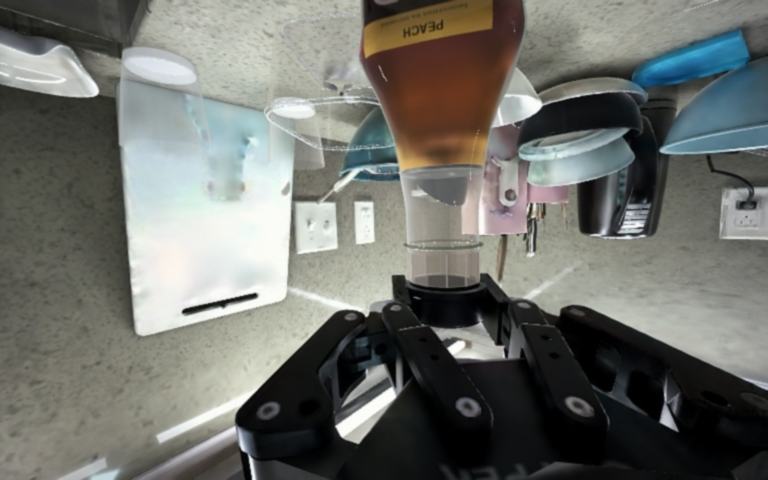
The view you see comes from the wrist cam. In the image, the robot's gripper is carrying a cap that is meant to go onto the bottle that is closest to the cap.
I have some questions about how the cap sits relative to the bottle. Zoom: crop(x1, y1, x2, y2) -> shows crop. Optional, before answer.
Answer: crop(390, 230, 510, 350)
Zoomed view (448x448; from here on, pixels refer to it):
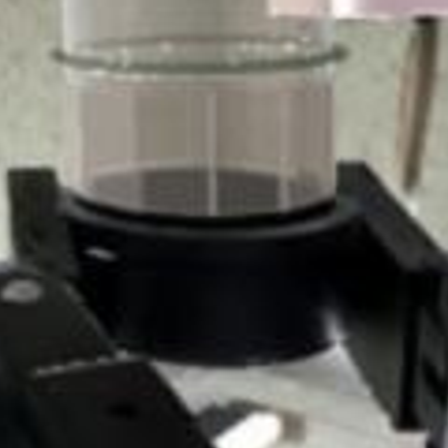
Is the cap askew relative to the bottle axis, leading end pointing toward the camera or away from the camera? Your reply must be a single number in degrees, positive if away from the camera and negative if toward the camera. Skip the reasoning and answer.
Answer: 0
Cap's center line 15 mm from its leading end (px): (202, 302)
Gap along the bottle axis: 3 mm
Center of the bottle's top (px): (198, 182)
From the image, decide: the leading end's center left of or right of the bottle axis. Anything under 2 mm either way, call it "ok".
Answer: ok
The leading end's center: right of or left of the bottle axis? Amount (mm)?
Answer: 0 mm
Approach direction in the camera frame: [-0.03, -1.00, -0.09]
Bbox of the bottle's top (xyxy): [67, 155, 336, 215]
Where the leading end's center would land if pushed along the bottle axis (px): (201, 174)
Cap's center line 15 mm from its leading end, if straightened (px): (203, 302)
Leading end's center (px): (202, 196)
